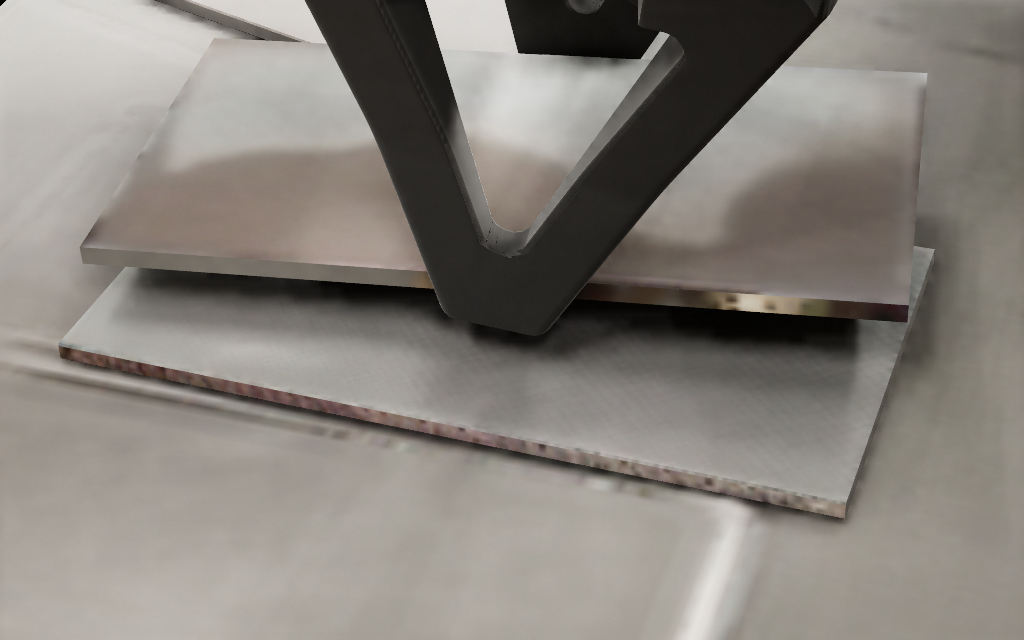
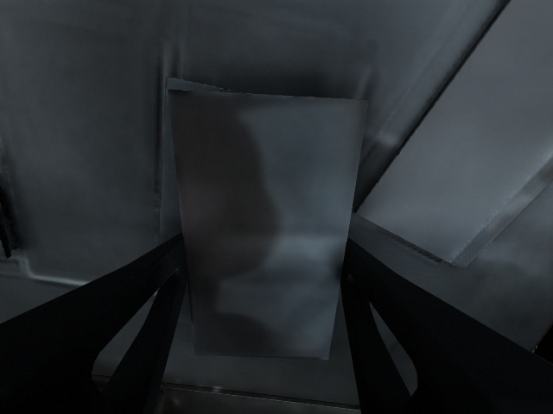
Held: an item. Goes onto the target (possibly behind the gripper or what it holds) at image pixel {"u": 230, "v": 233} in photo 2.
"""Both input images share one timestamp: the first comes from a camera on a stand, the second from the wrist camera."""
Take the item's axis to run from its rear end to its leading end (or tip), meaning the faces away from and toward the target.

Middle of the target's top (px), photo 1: (505, 295)
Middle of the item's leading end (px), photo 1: (524, 172)
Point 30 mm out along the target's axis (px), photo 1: (498, 117)
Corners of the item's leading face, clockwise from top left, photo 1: (214, 51), (926, 89), (912, 323), (83, 263)
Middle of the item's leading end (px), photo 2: (265, 249)
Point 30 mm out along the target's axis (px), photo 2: (216, 277)
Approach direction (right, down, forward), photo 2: [0.00, -0.41, 0.91]
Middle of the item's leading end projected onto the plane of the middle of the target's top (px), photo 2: (266, 235)
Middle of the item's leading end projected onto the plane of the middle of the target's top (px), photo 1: (526, 235)

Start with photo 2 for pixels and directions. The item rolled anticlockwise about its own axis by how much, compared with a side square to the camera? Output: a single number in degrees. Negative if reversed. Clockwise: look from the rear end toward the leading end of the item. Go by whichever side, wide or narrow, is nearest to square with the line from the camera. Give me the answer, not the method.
2

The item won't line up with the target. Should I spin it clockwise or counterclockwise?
Spin it 9° clockwise.

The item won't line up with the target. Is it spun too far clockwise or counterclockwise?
It's spun 9° too far counterclockwise.

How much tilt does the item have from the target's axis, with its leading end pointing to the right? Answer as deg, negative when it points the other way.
0

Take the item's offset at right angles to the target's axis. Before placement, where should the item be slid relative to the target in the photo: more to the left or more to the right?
It should be slid more to the left.

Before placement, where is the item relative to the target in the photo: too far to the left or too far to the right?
It's too far to the right.

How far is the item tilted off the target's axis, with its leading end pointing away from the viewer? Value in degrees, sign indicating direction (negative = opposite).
1
